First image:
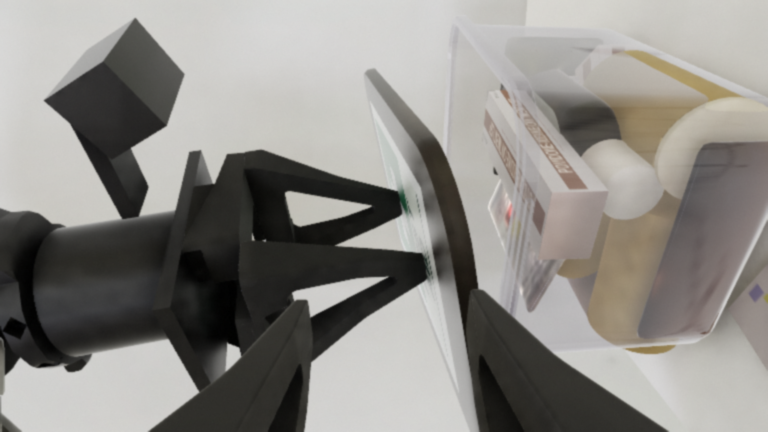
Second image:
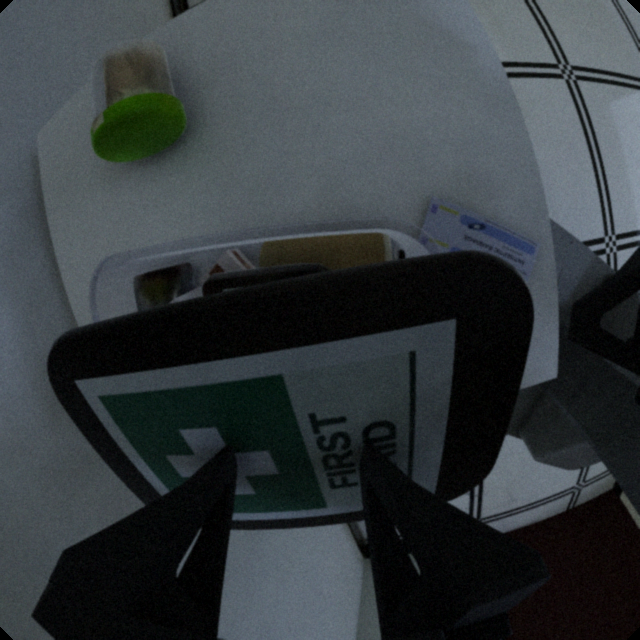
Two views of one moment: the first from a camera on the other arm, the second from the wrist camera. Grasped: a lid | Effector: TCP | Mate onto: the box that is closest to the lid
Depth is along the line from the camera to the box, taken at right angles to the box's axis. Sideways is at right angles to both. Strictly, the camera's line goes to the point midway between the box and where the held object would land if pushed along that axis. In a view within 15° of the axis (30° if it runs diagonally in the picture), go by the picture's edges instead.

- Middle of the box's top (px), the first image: (464, 167)
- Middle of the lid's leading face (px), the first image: (421, 223)
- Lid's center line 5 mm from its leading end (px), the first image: (411, 226)
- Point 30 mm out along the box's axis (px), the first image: (406, 169)
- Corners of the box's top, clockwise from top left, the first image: (449, 7), (531, 103), (486, 399), (440, 191)
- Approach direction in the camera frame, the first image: [1.00, -0.02, -0.01]
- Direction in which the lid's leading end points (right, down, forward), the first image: [0.97, -0.25, 0.04]
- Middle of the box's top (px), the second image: (240, 378)
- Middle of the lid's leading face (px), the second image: (285, 447)
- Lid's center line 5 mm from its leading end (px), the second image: (285, 457)
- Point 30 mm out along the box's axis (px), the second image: (211, 415)
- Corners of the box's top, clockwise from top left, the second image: (78, 262), (454, 213), (434, 480), (140, 455)
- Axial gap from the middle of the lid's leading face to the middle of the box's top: 24 mm
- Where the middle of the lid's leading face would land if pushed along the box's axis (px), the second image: (298, 412)
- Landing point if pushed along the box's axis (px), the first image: (469, 222)

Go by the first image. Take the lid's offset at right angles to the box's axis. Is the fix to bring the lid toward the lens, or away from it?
Away from the lens, 13 mm.

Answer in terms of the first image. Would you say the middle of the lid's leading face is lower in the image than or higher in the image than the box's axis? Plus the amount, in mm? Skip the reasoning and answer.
Lower, 28 mm

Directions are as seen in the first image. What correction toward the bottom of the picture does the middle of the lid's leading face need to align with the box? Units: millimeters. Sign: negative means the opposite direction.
-28

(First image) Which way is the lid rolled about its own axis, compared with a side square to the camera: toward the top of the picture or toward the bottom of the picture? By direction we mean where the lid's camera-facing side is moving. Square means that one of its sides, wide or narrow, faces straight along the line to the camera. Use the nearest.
Down

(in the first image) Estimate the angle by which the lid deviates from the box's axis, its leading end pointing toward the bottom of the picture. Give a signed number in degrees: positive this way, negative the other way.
-13

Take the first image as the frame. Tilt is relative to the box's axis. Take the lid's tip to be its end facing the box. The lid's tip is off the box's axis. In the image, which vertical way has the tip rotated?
Up

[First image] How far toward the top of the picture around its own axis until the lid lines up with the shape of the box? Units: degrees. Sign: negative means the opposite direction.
-5

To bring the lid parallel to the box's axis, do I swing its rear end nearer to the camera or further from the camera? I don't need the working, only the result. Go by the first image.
Further

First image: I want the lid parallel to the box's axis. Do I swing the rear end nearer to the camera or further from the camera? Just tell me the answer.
Further
